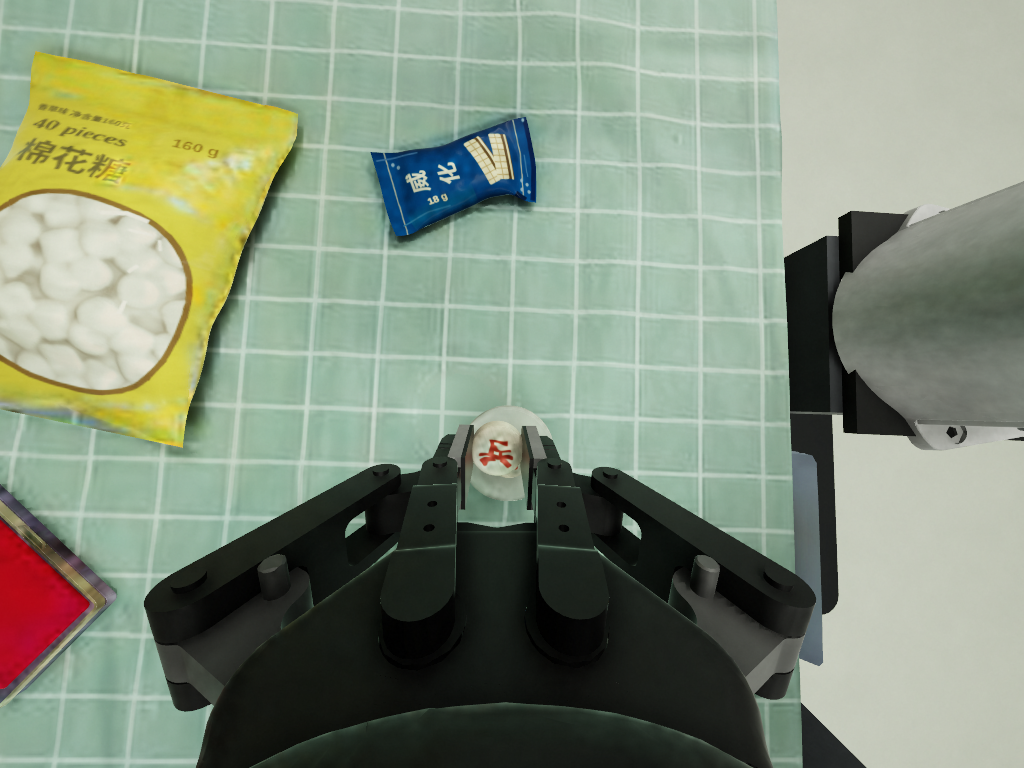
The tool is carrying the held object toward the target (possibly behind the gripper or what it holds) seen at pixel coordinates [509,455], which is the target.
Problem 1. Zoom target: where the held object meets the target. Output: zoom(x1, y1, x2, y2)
zoom(420, 370, 560, 510)
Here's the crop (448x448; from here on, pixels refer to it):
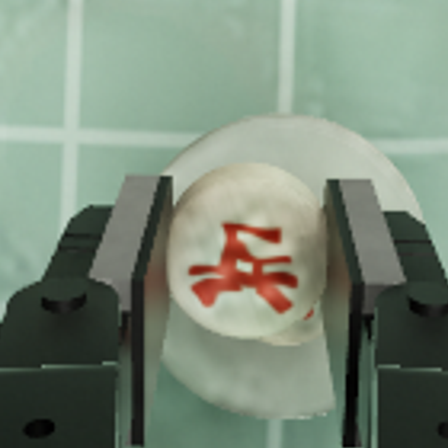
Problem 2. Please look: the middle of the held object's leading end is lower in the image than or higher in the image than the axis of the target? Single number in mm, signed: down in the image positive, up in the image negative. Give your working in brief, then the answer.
Leading end at [247, 236], target at [286, 273]
Gap along the axis ≈ 17.7 mm
Pushed straight on, it lands at [248, 223]
Its miss has a component of 50.0 px up in the image
Scale that way ≈ 5.87 px/mm
Offset = 50.0 / 5.87 = 8.5 mm
Final answer: -8.5
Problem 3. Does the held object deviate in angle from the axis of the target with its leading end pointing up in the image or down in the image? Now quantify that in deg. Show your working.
Leading end at [247, 236]
10 mm back along its center line: [247, 262]
If it were straight, that would be at [247, 244]
The difference has a component of 18.5 px down in the image
At about 6.95 px/mm, that's 18.5 / 6.95 = 2.7 mm
Its rear end leans asin(2.7 / 10) = 16° that way, so its leading end points up in the image
Final answer: up, 16°
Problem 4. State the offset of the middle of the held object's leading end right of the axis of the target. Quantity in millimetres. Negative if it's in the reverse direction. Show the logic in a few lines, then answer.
Leading end at [247, 236], target at [286, 273]
Gap along the axis ≈ 17.7 mm
Pushed straight on, it lands at [248, 223]
Its miss has a component of 37.8 px left
Scale that way ≈ 5.81 px/mm
Offset = 37.8 / 5.81 = 6.5 mm
Final answer: -6.5
